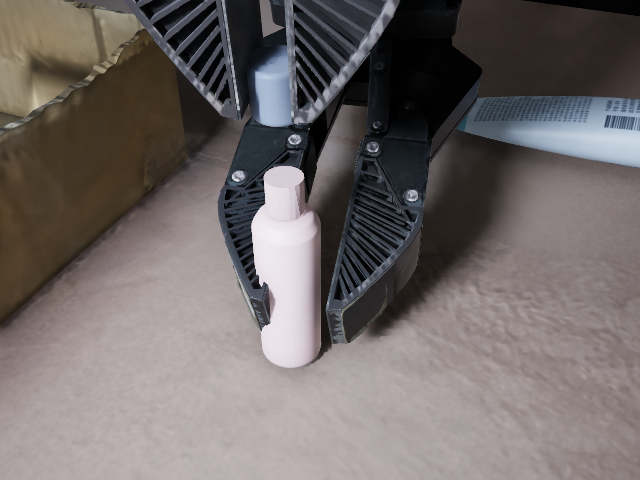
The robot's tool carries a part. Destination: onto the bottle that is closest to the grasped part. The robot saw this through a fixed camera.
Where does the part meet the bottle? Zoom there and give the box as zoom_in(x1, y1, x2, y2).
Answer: zoom_in(160, 30, 400, 270)
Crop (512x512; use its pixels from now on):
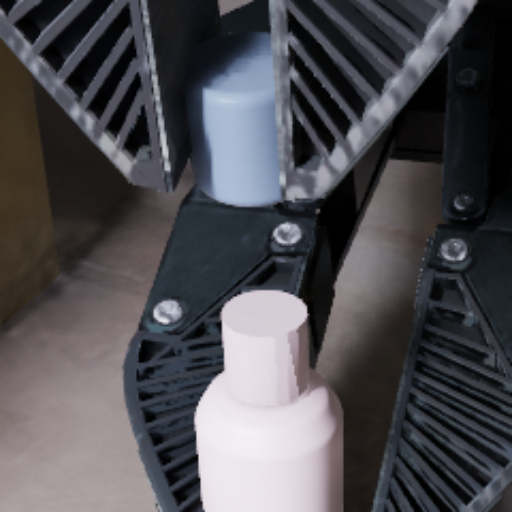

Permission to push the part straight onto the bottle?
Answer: No. Tilt the part's rear end 3° to the right and 8° further from the camera, pivoting on its leading end. Move the part 2.5 mm further from the camera. Then push it straight on.

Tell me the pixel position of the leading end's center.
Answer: (256, 172)

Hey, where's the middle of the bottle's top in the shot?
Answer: (264, 312)

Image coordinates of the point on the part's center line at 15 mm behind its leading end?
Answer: (245, 62)

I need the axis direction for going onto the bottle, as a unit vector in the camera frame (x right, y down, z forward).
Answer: [0.00, 0.79, 0.62]

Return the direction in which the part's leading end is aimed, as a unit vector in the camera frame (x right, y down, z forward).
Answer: [0.04, 0.69, 0.73]

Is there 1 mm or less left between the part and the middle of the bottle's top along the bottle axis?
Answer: no

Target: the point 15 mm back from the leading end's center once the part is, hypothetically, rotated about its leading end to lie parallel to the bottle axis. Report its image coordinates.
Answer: (250, 53)

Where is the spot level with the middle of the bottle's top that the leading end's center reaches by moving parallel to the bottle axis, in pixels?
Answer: (262, 323)

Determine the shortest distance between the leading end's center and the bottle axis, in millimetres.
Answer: 2.5 mm
